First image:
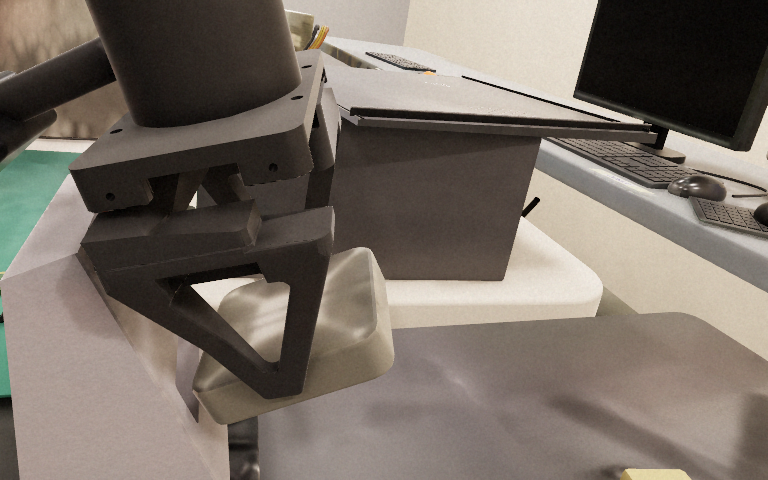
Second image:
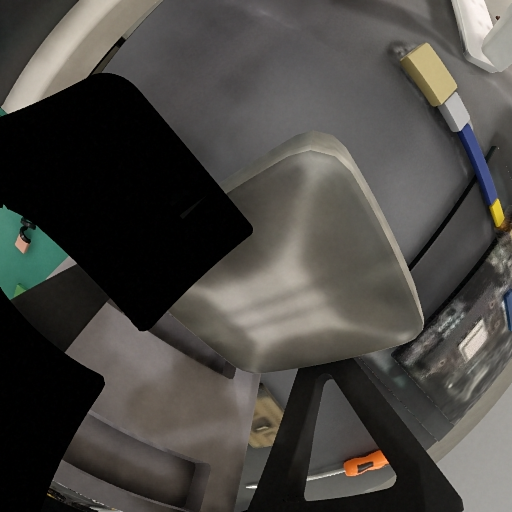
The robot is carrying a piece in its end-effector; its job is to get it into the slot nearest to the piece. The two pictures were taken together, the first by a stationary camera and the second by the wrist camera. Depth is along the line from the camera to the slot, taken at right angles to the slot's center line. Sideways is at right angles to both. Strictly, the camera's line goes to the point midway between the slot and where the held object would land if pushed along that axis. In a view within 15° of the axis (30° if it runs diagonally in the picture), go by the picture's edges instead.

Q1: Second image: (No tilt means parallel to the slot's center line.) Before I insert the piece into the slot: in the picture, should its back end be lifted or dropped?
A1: Lifted
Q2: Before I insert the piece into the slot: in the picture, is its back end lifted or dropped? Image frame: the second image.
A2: Dropped
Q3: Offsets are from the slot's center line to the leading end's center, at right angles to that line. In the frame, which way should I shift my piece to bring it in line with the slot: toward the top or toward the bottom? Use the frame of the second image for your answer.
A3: top
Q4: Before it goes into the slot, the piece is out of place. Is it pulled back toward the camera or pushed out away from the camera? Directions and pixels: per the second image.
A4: Pushed out
